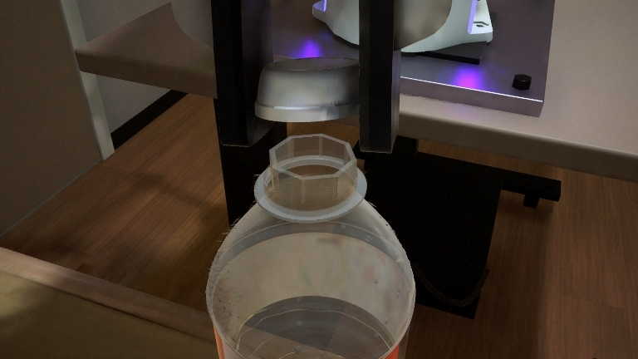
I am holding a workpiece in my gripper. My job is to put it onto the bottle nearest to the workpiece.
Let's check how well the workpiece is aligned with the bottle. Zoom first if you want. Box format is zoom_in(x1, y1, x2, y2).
zoom_in(220, 30, 430, 240)
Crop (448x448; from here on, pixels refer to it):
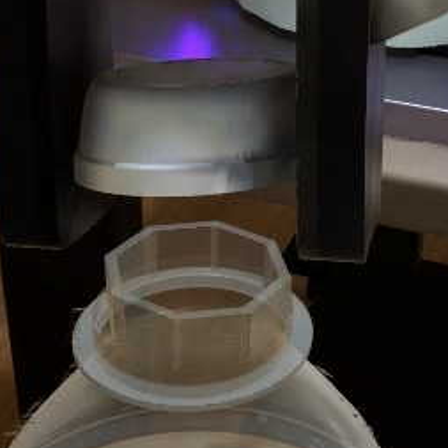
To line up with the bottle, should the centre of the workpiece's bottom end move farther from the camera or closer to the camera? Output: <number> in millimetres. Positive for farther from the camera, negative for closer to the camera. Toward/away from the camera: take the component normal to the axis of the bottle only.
+0.6
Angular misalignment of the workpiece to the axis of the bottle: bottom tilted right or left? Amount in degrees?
right, 1 degree
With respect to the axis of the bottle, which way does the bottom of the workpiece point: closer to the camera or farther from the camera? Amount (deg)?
closer, 16 degrees
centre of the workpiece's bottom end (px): [197, 172]
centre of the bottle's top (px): [196, 265]
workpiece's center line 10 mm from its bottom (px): [196, 87]
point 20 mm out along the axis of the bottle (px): [196, 120]
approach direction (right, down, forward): [-0.01, 0.81, 0.58]
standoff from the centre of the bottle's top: 13.6 mm
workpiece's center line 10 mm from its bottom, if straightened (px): [197, 94]
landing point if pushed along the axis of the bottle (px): [197, 268]
